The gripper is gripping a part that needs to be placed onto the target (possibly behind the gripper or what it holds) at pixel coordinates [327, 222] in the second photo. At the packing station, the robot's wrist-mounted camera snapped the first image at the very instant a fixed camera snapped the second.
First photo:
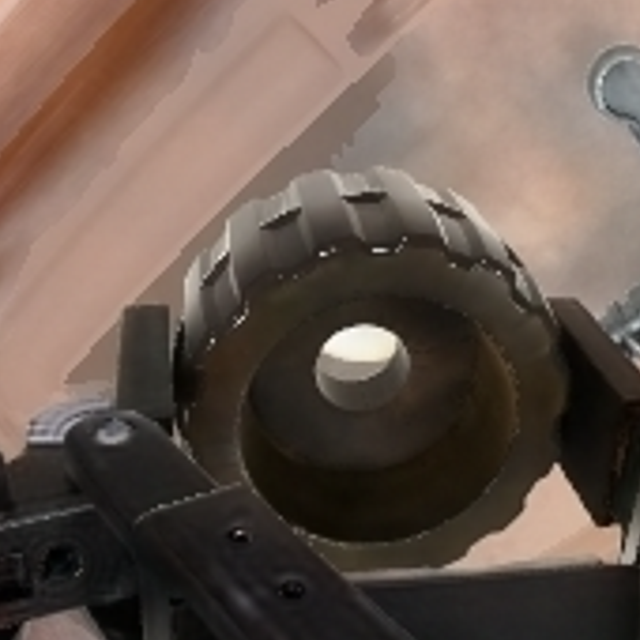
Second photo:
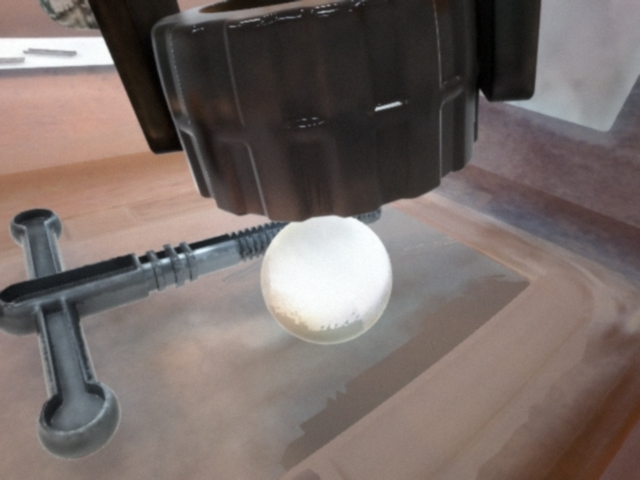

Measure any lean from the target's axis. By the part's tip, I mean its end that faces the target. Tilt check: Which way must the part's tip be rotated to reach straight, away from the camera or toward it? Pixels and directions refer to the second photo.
The tip must be rotated 2° toward the camera.
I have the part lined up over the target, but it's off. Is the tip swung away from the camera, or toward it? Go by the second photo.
Away from the camera.
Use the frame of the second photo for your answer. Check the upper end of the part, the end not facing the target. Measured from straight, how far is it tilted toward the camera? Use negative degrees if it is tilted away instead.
2°
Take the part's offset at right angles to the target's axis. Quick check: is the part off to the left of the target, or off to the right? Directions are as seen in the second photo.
It's off to the right.
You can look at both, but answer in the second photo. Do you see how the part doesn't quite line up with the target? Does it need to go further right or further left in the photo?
It needs to go further left.
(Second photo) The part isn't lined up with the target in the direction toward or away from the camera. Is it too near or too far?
Too near
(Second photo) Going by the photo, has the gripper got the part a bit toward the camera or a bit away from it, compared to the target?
A bit toward the camera, 3.9 mm.
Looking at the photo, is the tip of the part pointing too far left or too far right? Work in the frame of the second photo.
It's pointing too far right.
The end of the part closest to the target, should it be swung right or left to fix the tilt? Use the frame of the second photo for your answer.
It should be swung left.
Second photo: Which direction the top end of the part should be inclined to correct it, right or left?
It should be inclined to the right.
